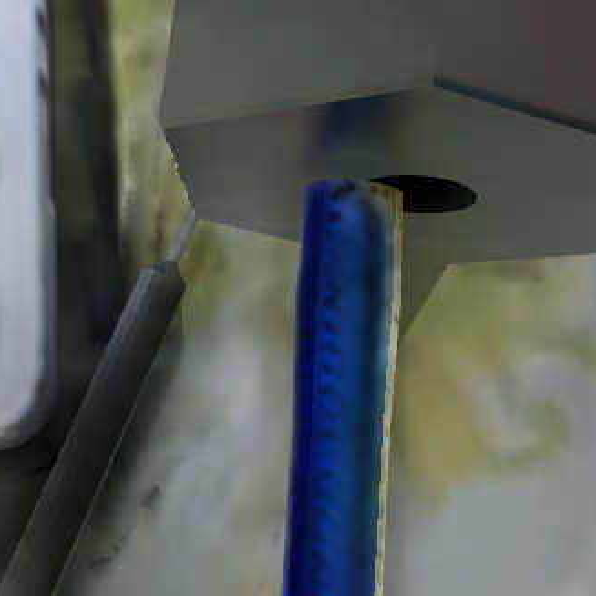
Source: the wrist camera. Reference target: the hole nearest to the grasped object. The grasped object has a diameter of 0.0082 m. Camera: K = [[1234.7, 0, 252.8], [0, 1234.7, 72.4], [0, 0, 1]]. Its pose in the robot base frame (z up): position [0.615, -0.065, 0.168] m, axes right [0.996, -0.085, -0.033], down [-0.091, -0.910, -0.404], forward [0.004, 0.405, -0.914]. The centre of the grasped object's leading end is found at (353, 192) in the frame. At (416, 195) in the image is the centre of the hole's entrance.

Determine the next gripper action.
Tilt the grasped object's back end 5° toward the camera, pivoting on its leading end. Shift the grasped object 5 mm right and 4 mm away from the camera. Then push it straight in.
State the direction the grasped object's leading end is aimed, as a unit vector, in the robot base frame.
[0.17, 0.98, 0.08]
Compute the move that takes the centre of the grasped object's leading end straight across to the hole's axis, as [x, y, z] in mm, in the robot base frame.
[5.2, -1.0, -3.4]
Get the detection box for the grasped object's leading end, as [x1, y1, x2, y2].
[304, 179, 402, 203]
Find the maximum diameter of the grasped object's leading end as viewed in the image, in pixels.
98
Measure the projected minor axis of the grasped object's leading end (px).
24
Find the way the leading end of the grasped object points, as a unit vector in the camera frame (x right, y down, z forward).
[0.08, -0.94, 0.33]
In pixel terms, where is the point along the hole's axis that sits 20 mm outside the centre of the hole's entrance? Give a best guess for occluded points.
(404, 440)
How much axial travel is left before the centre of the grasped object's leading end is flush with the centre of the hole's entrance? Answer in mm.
1 mm
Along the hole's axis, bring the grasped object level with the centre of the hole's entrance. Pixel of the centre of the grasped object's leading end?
(354, 176)
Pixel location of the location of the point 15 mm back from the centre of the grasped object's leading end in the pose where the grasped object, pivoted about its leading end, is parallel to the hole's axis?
(340, 378)
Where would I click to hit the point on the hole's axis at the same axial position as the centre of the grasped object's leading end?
(415, 210)
